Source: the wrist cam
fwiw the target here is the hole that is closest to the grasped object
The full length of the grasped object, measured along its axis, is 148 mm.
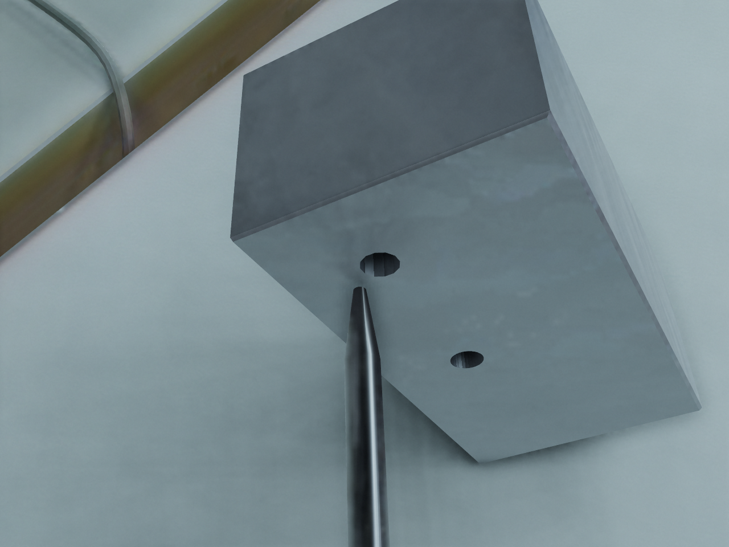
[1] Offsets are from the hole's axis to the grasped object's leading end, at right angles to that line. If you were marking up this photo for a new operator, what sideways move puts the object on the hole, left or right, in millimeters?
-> Right, 2.9 mm
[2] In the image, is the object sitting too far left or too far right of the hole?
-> Left
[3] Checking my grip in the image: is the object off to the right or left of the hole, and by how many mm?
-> Left, 2.9 mm
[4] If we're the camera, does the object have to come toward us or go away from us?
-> toward us
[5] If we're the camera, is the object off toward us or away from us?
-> away from us
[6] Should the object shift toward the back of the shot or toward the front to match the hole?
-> Toward the front
